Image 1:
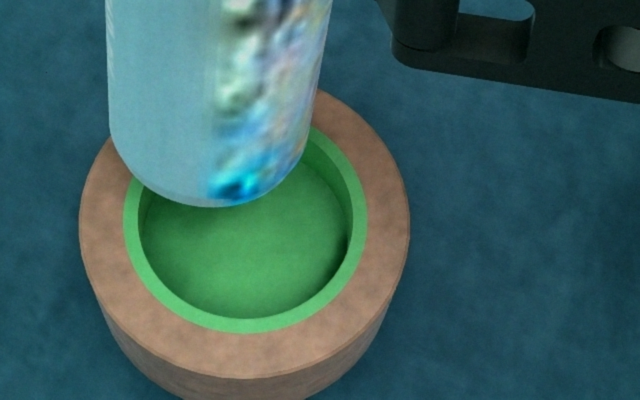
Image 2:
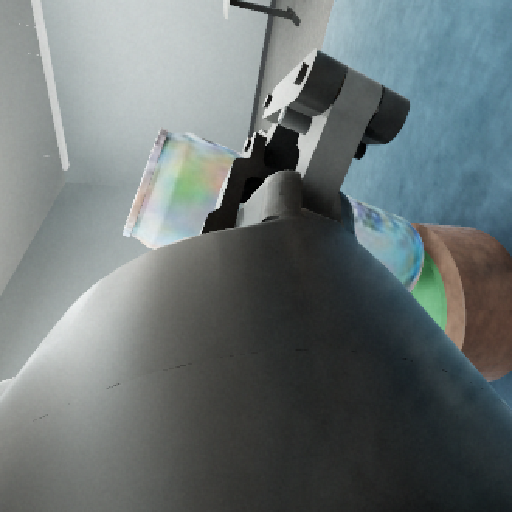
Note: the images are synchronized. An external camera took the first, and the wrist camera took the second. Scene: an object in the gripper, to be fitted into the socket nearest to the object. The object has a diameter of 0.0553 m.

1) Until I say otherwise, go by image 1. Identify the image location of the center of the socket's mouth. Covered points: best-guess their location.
(246, 215)
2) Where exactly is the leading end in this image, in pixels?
(208, 138)
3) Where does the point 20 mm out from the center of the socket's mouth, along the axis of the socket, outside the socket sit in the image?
(246, 186)
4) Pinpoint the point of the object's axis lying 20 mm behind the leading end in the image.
(212, 89)
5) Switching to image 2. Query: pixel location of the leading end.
(392, 262)
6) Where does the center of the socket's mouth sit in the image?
(407, 300)
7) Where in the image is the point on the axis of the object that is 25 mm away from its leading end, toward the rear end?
(360, 251)
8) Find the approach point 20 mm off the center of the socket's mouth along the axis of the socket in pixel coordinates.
(378, 300)
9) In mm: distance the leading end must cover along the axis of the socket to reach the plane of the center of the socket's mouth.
8 mm
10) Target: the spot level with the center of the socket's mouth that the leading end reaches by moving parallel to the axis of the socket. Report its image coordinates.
(404, 262)
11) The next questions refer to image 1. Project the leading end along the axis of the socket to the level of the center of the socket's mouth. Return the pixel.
(209, 151)
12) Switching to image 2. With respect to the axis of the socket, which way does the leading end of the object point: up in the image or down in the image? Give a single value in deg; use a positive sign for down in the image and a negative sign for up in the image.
12
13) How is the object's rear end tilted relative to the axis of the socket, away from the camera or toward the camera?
Toward
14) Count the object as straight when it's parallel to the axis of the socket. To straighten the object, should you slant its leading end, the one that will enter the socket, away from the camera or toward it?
toward
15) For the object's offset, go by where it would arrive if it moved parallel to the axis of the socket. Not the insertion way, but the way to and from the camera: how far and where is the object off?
1 mm too far from the camera
